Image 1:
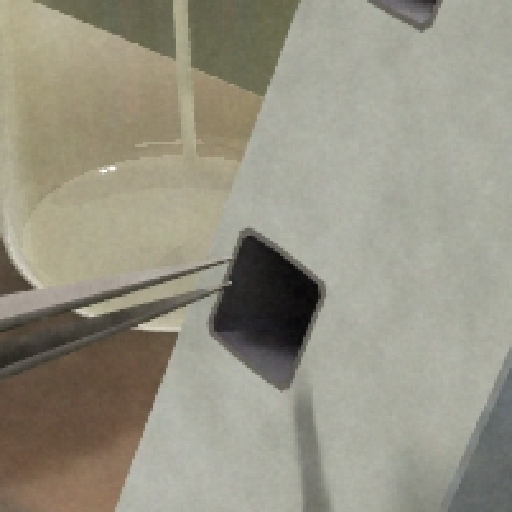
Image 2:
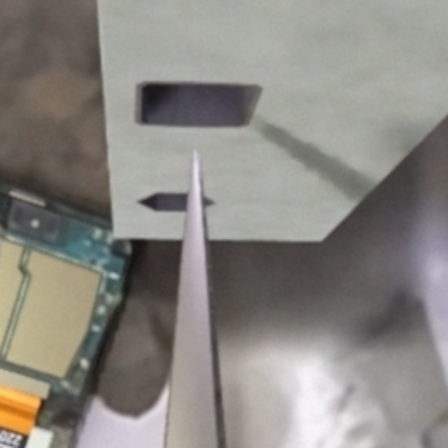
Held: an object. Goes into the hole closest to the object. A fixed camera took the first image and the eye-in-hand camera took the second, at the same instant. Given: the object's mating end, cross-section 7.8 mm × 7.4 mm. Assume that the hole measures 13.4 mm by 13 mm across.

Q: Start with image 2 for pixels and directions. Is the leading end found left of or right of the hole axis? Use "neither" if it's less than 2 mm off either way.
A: neither
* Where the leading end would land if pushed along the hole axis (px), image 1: (277, 270)
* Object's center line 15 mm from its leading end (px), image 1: (121, 302)
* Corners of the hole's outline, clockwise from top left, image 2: (142, 82), (258, 86), (242, 126), (140, 124)
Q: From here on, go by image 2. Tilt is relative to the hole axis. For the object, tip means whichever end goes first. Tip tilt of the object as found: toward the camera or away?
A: As found, the tip is tilted 13.2° toward the camera.
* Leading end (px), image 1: (231, 271)
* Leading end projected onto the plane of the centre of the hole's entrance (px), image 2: (196, 90)
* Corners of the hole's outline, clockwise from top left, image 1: (246, 229), (324, 286), (284, 389), (209, 329)
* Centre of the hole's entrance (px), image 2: (195, 106)
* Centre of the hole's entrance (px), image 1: (265, 308)
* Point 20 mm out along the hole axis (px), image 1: (131, 313)
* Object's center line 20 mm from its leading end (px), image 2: (195, 321)
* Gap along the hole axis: 7.2 mm
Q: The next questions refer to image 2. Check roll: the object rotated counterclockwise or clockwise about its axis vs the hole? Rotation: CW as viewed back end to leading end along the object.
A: Counterclockwise
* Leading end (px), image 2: (196, 150)
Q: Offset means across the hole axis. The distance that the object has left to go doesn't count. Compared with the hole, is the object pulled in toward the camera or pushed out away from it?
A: Pulled in
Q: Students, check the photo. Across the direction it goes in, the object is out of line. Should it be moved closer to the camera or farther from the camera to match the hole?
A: Farther
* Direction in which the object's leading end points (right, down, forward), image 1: [0.74, -0.27, 0.61]
